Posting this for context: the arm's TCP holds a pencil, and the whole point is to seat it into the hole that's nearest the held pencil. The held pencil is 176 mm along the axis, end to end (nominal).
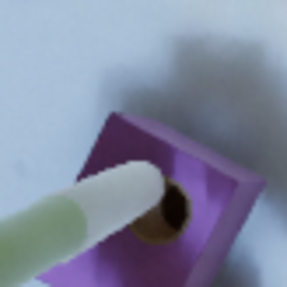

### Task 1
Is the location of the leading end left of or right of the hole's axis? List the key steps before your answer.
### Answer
Leading end at (141, 184), hole at (158, 210)
Gap along the axis ≈ 8.3 mm
Pushed straight in, it lands at (151, 184)
Its miss has a component of 7.3 px left
Scale that way ≈ 6.54 px/mm
Offset = 7.3 / 6.54 = 1.1 mm
Answer: left
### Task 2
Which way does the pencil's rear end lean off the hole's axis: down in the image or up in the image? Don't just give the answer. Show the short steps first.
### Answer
Leading end at (141, 184)
50 mm back along its center line: (76, 218)
If it were straight, that would be at (63, 187)
The difference has a component of 30.5 px down in the image
At about 8.51 px/mm, that's 30.5 / 8.51 = 3.6 mm
Its rear end leans asin(3.6 / 50) = 4° that way, so its leading end points up in the image
Answer: down
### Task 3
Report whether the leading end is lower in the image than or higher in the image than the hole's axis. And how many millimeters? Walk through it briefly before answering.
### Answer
Leading end at (141, 184), hole at (158, 210)
Gap along the axis ≈ 8.3 mm
Pushed straight in, it lands at (151, 184)
Its miss has a component of 25.6 px up in the image
Scale that way ≈ 6.65 px/mm
Offset = 25.6 / 6.65 = 3.8 mm
Answer: 3.8 mm higher
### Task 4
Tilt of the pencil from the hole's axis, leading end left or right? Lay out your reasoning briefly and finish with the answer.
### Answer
Leading end at (141, 184)
50 mm back along its center line: (76, 218)
If it were straight, that would be at (63, 187)
The difference has a component of 12.5 px right
At about 8.29 px/mm, that's 12.5 / 8.29 = 1.5 mm
Its rear end leans asin(1.5 / 50) = 2° that way, so its leading end points left
Answer: left
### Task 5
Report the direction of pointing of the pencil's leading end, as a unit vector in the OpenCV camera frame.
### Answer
[0.19, -0.14, 0.97]
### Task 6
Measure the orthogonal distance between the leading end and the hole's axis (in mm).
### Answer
4.0
